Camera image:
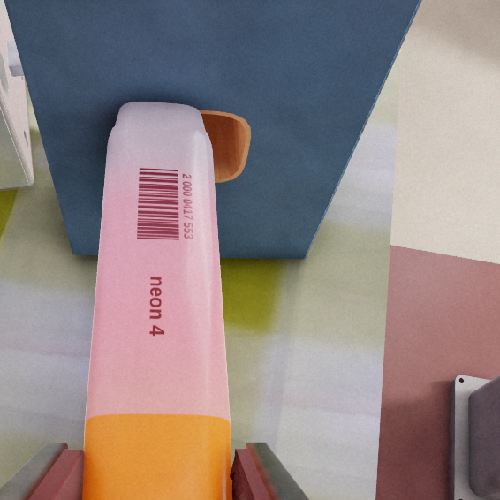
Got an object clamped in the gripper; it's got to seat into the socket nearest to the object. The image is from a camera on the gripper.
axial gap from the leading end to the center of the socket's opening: 1.5 mm
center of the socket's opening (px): [187, 149]

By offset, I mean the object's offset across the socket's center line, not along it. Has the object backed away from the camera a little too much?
No

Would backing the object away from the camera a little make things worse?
No

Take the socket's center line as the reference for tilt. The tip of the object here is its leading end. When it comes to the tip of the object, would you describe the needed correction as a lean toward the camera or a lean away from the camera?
Toward

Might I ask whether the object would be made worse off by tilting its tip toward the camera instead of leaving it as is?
No

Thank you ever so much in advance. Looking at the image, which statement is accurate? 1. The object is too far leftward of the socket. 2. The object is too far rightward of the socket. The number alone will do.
1

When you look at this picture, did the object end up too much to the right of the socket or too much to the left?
left
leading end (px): [160, 124]

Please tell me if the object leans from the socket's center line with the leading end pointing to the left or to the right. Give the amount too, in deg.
1 deg right
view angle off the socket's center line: 39 deg
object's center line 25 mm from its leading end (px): [160, 193]
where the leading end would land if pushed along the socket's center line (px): [160, 119]
